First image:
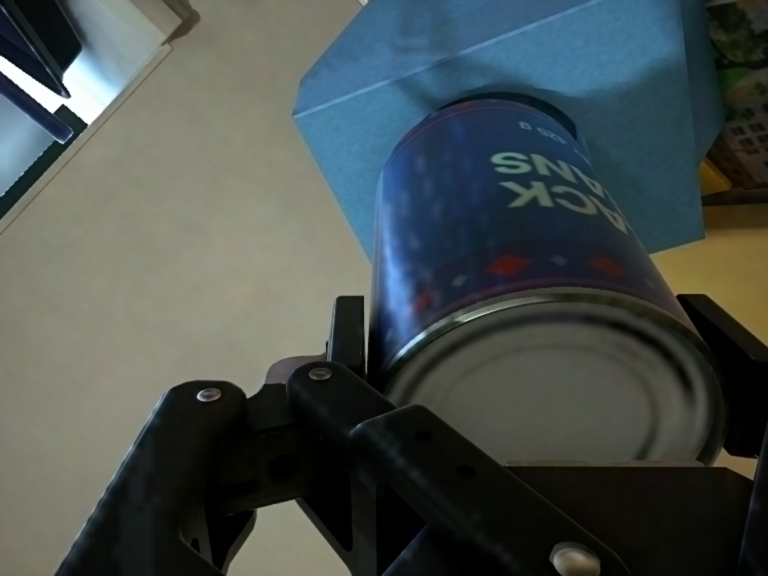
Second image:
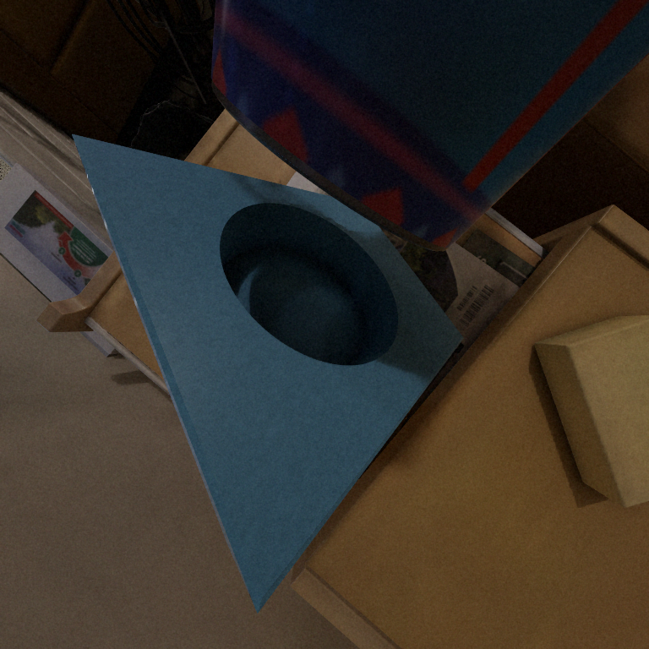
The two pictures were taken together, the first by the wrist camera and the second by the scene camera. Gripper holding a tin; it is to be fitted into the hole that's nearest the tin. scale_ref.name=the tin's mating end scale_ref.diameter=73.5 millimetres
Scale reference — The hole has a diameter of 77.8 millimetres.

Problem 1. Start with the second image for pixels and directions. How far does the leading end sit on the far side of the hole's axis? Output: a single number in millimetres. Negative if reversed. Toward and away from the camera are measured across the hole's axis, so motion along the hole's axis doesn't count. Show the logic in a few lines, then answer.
The second image: leading end at (349, 174), hole at (327, 272)
The first image: leading end at (481, 203), hole at (489, 185)
Let g be the gap along the axis, d the offset away from the second image's camera, and s the offset to the right in the second image
s ≈ -12.4 mm
In the second image it looks 26.7 mm out along the axis: 0.82 g + 0.57 d + 0.05 s = 26.7
In the first image it looks 5.3 mm out along the axis: 0.55 g - 0.54 d + 0.63 s = 5.3
Solving: g = 29.4 mm, d = 5.7 mm
Answer: 5.7
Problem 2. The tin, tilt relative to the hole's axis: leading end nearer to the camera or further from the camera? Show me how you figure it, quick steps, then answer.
If it were straight, the tin would be seen about 76° from end-on
It's seen about 83° from end-on
Its tail end leans 83 - 76 = 7° further from the camera, so its leading end points nearer to the camera
Answer: nearer
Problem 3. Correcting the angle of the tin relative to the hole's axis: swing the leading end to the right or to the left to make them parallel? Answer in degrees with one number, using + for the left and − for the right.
5
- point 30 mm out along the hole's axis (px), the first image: (498, 231)
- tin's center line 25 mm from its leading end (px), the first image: (490, 238)
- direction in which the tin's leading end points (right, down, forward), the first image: [0.01, -0.55, 0.84]
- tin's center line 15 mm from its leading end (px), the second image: (381, 109)
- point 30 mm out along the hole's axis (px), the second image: (379, 205)
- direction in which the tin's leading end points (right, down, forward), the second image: [-0.46, 0.60, 0.66]
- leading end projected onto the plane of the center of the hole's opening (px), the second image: (307, 247)
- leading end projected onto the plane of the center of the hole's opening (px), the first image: (473, 159)
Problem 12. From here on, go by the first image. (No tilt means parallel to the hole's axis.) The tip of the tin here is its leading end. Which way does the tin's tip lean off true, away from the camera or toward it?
Away
